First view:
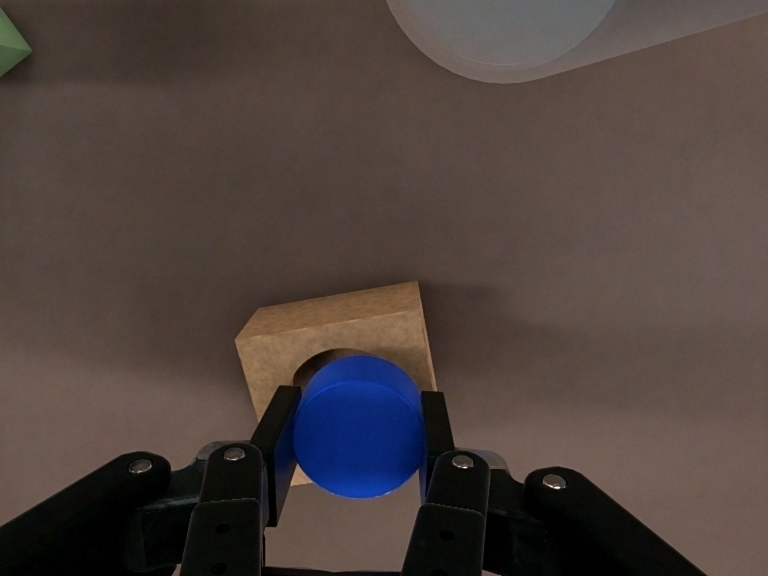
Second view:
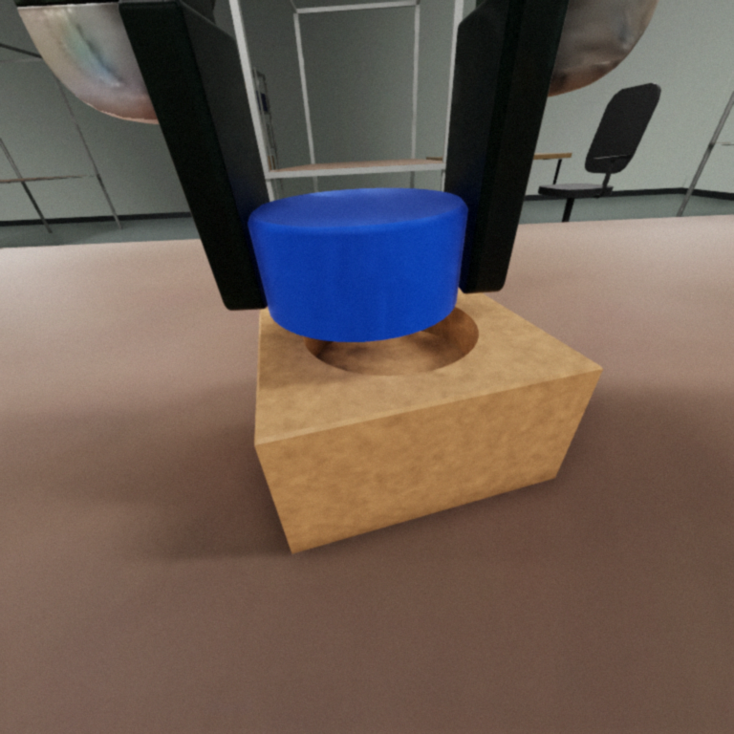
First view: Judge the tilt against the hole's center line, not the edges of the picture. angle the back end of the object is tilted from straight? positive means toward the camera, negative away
+2°
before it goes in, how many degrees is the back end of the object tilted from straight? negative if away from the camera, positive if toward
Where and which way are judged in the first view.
+2°
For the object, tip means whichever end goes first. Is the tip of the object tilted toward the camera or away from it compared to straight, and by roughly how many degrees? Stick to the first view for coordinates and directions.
Away from the camera, 2°
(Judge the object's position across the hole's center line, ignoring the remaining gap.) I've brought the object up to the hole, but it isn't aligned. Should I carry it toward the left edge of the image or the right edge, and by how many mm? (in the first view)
The left edge, 5 mm
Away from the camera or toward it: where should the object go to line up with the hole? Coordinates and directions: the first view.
Away from it
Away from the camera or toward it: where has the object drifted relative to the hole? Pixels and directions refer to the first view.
Toward it
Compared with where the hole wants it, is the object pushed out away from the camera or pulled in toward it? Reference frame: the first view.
Pulled in
